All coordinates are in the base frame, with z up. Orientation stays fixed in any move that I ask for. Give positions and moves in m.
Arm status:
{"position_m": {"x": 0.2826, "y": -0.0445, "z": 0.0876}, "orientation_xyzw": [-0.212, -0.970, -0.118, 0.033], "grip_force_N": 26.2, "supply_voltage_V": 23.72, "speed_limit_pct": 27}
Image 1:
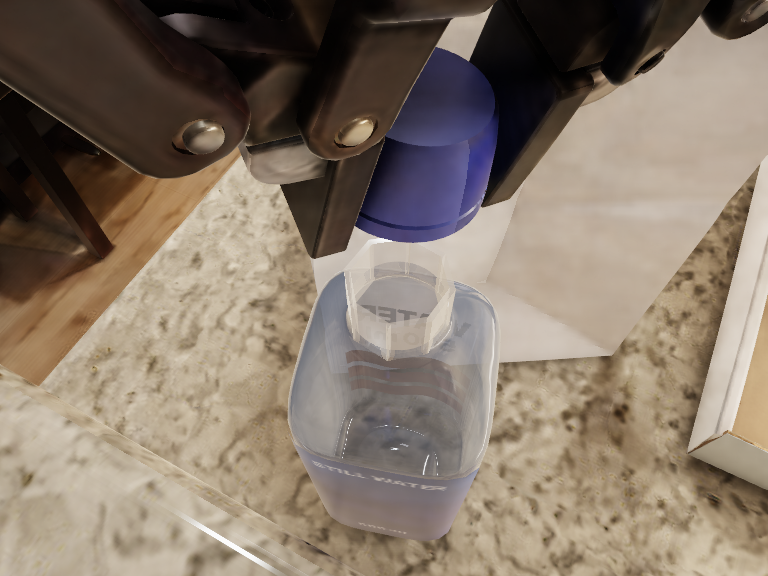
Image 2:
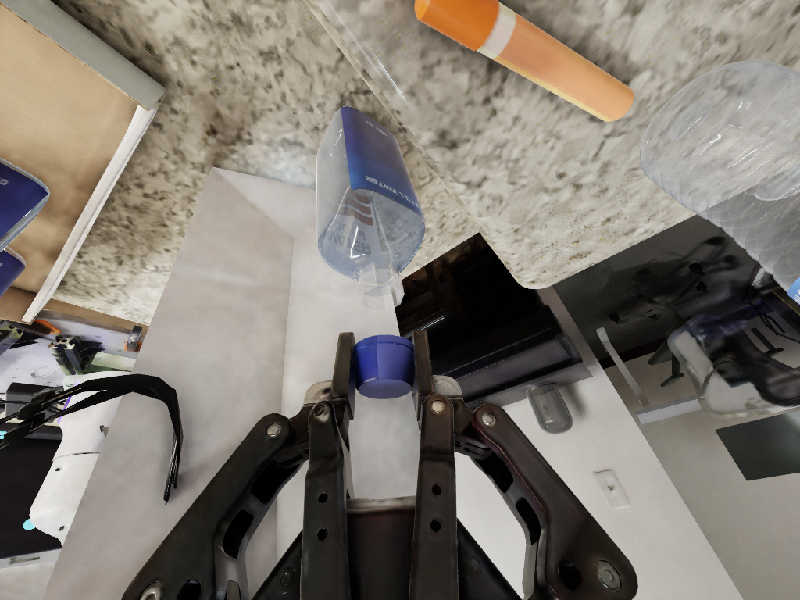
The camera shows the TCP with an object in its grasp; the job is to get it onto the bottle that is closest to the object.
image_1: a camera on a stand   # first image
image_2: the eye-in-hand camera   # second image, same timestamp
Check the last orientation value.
[-0.212, -0.970, -0.118, 0.033]
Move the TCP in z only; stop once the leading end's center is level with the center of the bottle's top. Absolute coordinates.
{"x": 0.2826, "y": -0.0445, "z": 0.0587}
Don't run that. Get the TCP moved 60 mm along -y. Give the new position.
{"x": 0.2826, "y": -0.1045, "z": 0.0876}
